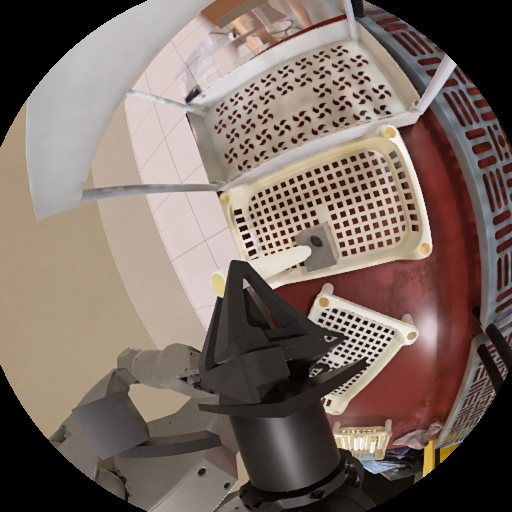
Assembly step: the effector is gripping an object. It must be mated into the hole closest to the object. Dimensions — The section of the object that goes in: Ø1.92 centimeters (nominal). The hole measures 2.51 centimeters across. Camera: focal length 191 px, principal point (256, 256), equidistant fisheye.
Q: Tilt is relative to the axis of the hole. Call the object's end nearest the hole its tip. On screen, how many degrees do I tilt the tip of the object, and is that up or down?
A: 3.2°, up

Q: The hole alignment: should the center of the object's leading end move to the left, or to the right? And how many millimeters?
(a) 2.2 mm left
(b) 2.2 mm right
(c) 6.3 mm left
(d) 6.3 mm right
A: d

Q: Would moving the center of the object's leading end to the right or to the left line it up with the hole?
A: Right

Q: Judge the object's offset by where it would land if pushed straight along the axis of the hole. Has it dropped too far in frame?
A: Yes

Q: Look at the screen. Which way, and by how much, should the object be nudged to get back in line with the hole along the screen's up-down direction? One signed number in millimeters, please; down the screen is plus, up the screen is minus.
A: -5.7 mm
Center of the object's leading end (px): (306, 251)
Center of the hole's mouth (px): (313, 244)
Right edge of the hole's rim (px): (322, 246)
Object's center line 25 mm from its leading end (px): (297, 254)
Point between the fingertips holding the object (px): (234, 269)
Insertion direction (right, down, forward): [0.46, -0.28, 0.84]
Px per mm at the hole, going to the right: 0.7
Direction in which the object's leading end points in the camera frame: [0.64, -0.19, 0.74]

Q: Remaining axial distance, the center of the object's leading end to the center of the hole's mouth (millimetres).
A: Unclear from this far: probably 3 to 30 mm. A closer look would settle it.
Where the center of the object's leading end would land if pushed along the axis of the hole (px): (308, 248)
